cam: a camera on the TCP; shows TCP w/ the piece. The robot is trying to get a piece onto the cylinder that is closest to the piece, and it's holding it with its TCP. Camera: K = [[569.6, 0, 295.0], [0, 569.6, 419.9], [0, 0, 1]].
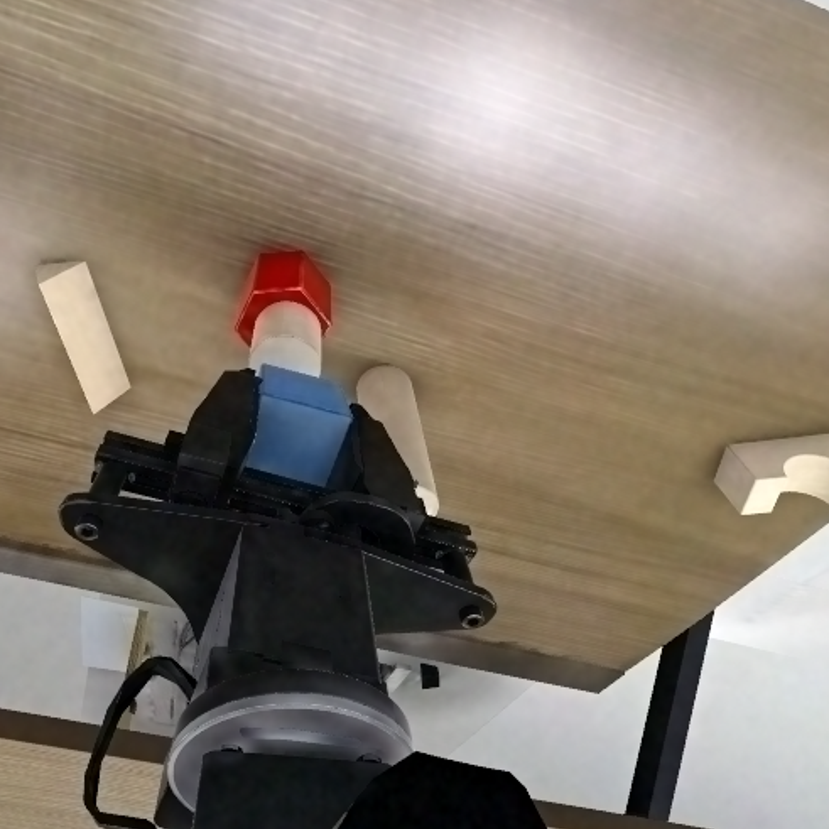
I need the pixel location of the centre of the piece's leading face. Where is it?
[290, 408]
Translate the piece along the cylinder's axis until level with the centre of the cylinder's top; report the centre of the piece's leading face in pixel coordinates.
[294, 357]
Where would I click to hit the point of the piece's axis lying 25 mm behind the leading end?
[292, 440]
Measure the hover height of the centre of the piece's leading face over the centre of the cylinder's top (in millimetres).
32.9 mm
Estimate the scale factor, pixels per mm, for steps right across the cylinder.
2.5
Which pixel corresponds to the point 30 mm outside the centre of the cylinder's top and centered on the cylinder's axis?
[279, 413]
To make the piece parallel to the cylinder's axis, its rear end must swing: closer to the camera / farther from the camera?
farther
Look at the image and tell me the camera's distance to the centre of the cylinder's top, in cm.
22.8 cm
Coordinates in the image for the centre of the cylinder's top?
[284, 367]
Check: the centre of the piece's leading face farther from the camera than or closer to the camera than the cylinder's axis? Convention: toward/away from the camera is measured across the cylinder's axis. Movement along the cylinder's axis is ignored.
closer
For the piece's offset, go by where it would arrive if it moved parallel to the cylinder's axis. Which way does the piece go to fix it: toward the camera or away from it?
Away from the camera, 5.1 mm.
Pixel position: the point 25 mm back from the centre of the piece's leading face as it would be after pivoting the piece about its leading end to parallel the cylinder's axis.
[286, 456]
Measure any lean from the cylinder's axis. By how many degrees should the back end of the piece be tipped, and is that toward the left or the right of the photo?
3.3°, toward the left.
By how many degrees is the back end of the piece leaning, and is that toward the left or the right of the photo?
3.3°, toward the right.
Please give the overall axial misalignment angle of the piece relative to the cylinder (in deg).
15.0°
